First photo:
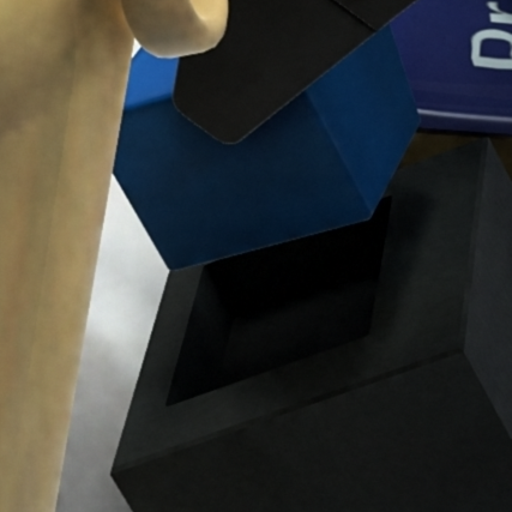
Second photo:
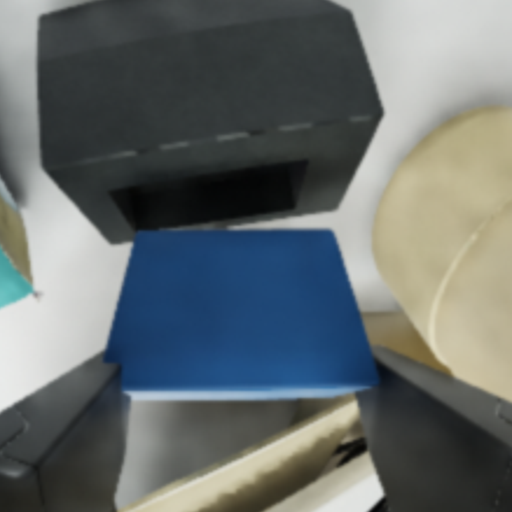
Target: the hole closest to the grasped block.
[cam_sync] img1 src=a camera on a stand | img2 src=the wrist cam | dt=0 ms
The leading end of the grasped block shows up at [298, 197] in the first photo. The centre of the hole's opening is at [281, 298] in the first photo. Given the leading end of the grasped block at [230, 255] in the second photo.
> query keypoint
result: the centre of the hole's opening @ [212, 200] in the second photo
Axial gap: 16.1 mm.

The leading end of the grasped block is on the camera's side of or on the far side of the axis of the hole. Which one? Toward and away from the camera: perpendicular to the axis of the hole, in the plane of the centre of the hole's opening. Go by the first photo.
camera's side

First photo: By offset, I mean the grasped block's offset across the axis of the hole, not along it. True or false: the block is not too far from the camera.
True

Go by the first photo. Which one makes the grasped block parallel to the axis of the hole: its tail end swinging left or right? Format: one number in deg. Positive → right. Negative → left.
-6

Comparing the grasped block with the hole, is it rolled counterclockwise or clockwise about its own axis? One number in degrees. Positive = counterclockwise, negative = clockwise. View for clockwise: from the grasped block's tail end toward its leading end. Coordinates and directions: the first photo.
-5

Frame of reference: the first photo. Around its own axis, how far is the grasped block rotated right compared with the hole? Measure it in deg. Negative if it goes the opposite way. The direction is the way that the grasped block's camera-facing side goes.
-5

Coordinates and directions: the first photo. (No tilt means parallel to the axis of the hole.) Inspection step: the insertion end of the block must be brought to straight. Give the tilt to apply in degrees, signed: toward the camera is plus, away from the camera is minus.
-5°

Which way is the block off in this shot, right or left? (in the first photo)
It's off to the right.

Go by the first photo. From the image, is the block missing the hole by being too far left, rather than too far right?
No

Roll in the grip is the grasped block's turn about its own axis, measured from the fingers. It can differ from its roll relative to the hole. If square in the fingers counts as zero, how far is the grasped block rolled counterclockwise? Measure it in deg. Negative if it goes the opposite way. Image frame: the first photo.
0
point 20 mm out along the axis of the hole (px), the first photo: [223, 195]
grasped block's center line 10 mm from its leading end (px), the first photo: [273, 138]
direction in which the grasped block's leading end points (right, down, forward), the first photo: [0.39, 0.88, 0.26]
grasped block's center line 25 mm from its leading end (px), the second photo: [233, 377]
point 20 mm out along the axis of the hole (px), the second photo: [225, 284]
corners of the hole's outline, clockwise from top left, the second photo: [106, 190], [309, 158], [295, 209], [136, 234]
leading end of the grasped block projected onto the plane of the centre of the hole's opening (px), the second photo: [218, 182]
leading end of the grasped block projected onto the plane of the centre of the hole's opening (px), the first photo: [345, 281]

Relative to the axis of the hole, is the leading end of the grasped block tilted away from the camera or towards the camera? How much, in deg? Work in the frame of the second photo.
away, 4°

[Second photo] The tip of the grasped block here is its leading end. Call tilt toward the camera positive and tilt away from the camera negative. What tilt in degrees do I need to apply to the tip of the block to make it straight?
+4°
